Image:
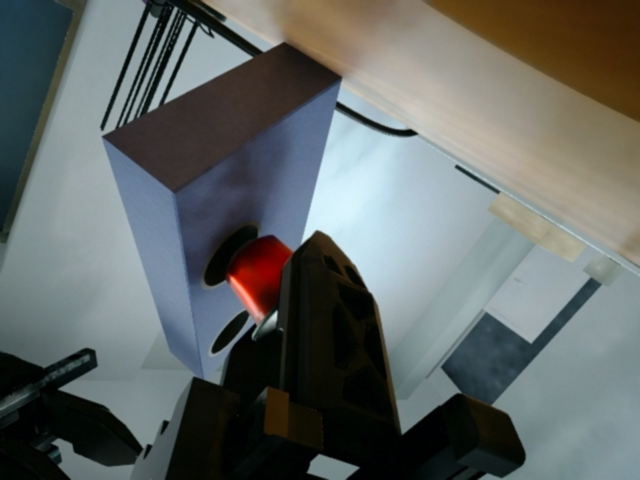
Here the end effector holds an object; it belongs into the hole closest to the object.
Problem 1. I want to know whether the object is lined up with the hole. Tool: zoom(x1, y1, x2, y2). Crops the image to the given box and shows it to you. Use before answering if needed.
zoom(180, 190, 330, 340)
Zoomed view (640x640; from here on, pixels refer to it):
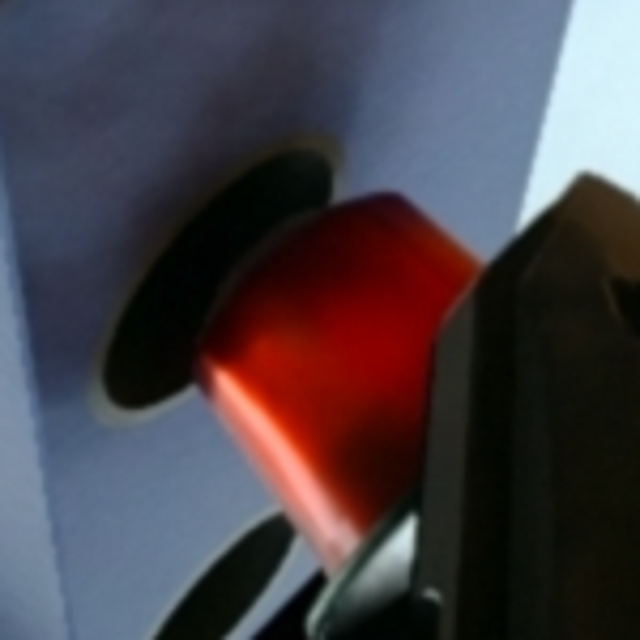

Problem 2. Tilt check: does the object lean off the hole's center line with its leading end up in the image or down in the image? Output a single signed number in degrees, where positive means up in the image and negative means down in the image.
8

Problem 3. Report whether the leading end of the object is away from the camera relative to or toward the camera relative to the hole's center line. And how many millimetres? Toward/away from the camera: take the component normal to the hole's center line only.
away, 0.2 mm

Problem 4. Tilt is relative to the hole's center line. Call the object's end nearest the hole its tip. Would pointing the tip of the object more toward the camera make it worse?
Yes

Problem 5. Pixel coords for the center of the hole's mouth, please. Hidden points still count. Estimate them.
(223,280)

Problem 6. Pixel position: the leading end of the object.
(269,257)

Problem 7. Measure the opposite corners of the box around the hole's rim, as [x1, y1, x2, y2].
[103, 148, 332, 409]

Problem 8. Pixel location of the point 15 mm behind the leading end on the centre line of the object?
(386,381)

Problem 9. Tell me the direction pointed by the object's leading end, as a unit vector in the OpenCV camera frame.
[-0.69, -0.69, 0.20]

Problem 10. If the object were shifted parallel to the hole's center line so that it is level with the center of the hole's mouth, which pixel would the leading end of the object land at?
(253,245)

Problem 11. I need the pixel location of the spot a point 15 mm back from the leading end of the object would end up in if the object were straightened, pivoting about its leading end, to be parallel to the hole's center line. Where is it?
(401,361)

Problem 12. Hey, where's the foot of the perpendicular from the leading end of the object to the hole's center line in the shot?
(239,292)
